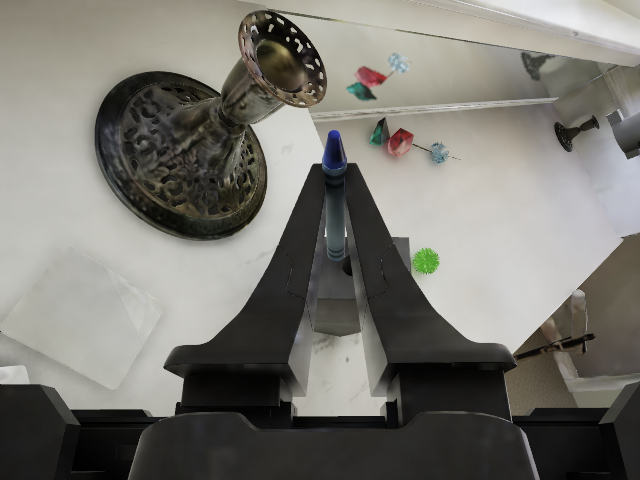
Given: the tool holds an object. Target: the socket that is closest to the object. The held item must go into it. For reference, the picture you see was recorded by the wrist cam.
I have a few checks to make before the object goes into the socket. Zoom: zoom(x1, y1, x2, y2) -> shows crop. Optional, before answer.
zoom(270, 210, 380, 320)
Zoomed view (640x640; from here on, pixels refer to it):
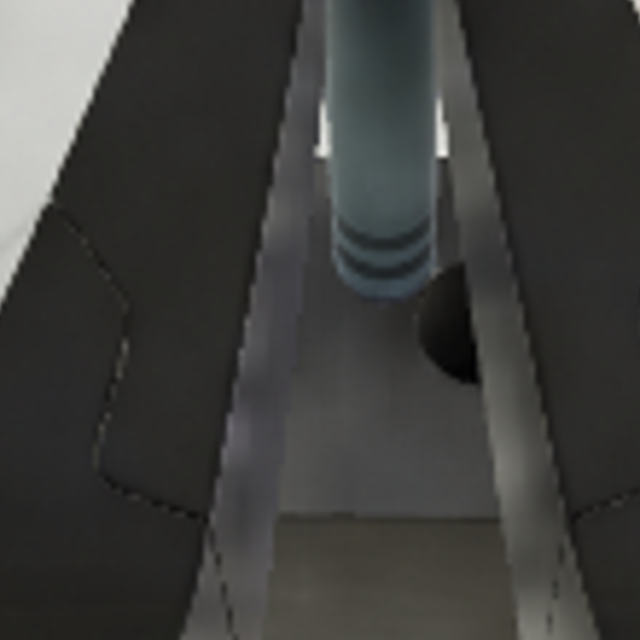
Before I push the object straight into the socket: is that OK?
No. Move the object 7.9 mm to the right and 2.3 mm toward the viewer. Then guide it straight in.
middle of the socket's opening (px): (485, 320)
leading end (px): (385, 265)
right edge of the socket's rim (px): (554, 321)
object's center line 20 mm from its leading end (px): (383, 147)
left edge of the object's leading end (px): (338, 264)
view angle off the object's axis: 25 degrees
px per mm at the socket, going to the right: 12.6
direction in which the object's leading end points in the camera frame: [0.04, 0.45, 0.89]
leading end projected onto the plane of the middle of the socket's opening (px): (386, 292)
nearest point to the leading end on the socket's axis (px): (486, 293)
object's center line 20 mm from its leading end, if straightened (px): (381, 148)
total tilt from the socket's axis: 0 degrees
